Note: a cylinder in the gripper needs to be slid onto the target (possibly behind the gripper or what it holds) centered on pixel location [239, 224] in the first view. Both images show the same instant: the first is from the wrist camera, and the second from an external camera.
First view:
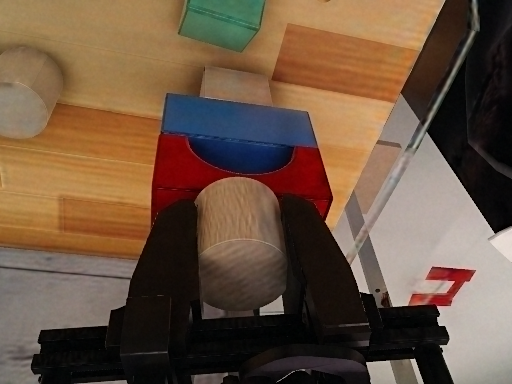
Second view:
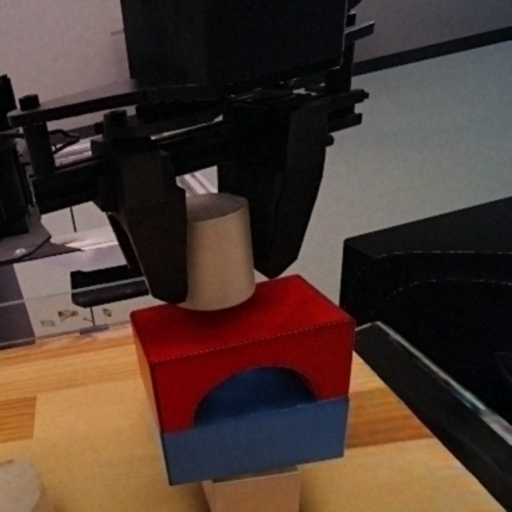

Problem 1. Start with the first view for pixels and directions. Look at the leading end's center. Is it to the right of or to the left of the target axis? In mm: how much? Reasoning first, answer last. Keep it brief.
Leading end at (236, 211), target at (239, 224)
Gap along the axis ≈ 4.3 mm
Pushed straight on, it lands at (235, 203)
Its miss has a component of 2.8 px to the left
Scale that way ≈ 2.96 px/mm
Offset = 2.8 / 2.96 = 0.9 mm
Final answer: left, 0.9 mm

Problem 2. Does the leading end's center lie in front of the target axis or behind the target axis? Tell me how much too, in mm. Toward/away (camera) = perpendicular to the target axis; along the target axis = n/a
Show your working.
The first view: leading end at (236, 211), target at (239, 224)
The second view: leading end at (209, 289), target at (230, 314)
Let g be the gap along the axis, d the offset away from the first view's camera, and s the offset to the right in the first view
s ≈ -0.9 mm
In the first view it looks -4.1 mm out along the axis: 0.71 g + 0.7 d = -4.1
In the second view it looks 8.2 mm out along the axis: 0.81 g - 0.5 d + 0.31 s = 8.2
Solving: g = 4.2 mm, d = -10.1 mm
Final answer: in front, 10.1 mm

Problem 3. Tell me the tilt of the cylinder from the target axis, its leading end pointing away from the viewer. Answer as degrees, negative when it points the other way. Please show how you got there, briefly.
If it were straight, the cylinder would be seen about 44° from end-on
It's seen about 38° from end-on
Its tail end leans 44 - 38 = 6° toward the viewer, so its leading end points away from the viewer
Final answer: 6

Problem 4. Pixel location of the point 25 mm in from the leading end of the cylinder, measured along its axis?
(240, 266)

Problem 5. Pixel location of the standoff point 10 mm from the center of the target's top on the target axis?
(241, 246)

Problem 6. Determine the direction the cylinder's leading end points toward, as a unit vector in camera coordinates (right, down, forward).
[-0.08, -0.59, 0.81]

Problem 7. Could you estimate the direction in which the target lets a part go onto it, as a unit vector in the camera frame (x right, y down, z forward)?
[-0.07, -0.66, 0.75]

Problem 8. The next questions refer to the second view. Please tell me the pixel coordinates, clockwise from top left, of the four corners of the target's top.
(128, 310), (299, 271), (358, 319), (149, 365)

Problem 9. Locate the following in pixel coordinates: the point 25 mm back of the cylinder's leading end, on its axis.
(200, 219)

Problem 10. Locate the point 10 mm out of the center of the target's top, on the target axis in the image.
(229, 287)

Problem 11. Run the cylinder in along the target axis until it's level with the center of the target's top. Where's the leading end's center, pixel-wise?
(210, 300)

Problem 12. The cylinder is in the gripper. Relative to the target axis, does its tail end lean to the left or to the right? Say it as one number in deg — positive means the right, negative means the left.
-2

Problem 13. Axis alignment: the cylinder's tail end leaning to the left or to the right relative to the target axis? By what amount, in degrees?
left, 2°
